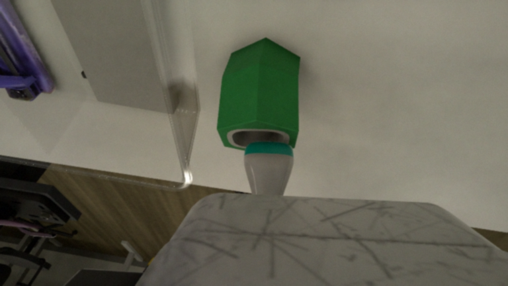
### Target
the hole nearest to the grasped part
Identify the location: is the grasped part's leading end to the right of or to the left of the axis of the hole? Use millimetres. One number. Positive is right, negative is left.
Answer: 6
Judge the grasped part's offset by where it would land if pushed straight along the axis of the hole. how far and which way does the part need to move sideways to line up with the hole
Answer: 6 mm left
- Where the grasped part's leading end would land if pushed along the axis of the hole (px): x=269, y=141
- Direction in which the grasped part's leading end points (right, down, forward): [0.06, -0.93, 0.37]
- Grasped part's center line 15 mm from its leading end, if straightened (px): x=268, y=171
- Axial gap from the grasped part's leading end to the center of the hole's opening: 3 mm
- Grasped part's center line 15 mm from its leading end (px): x=268, y=171
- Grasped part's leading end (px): x=269, y=145
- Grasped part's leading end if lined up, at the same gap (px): x=258, y=144
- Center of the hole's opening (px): x=258, y=139
